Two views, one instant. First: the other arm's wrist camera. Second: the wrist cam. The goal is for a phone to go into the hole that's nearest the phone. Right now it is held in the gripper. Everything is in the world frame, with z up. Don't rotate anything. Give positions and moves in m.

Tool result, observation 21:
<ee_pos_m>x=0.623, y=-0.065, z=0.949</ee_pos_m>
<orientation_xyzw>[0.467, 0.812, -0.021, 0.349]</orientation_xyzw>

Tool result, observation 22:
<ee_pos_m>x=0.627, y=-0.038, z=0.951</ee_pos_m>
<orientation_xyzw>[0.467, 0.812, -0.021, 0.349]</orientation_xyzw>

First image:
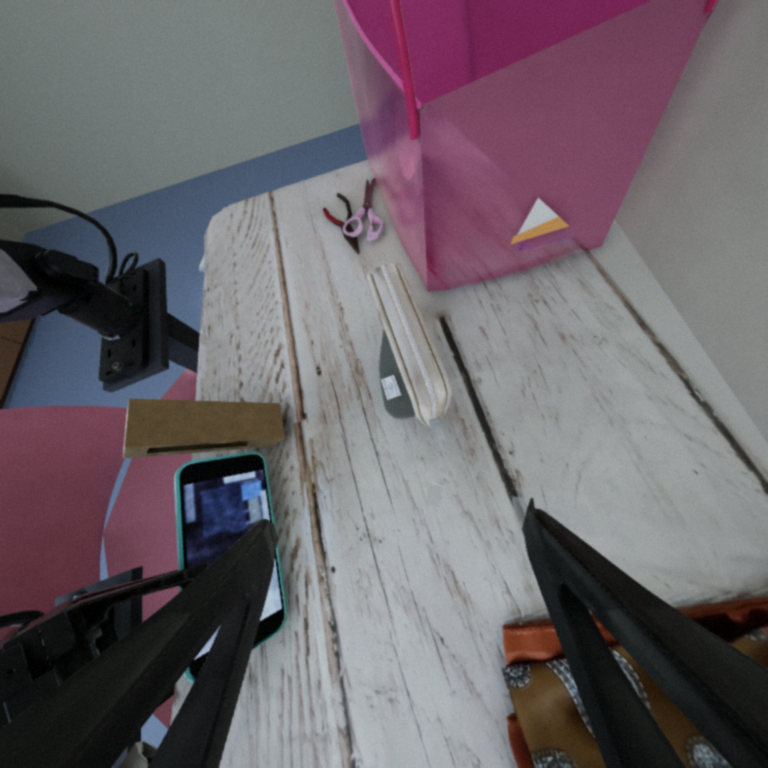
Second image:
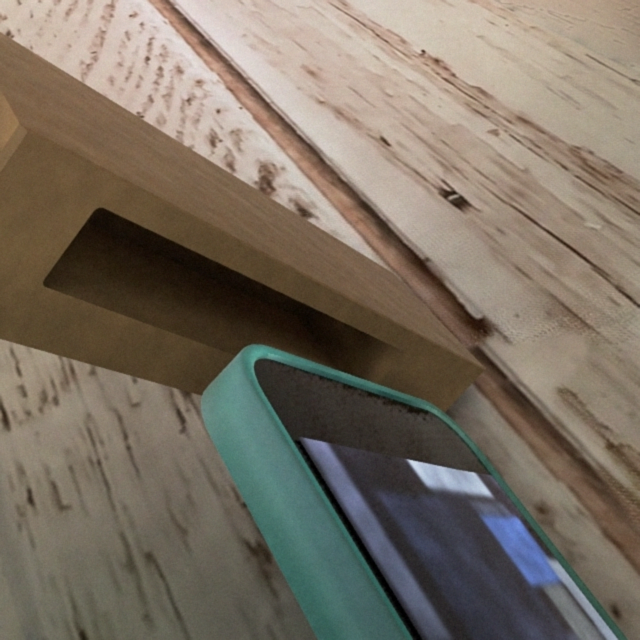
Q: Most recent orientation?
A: [0.467, 0.812, -0.021, 0.349]
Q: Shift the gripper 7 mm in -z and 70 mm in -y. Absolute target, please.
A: x=0.627, y=-0.108, z=0.944
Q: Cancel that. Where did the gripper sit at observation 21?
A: x=0.623, y=-0.065, z=0.949
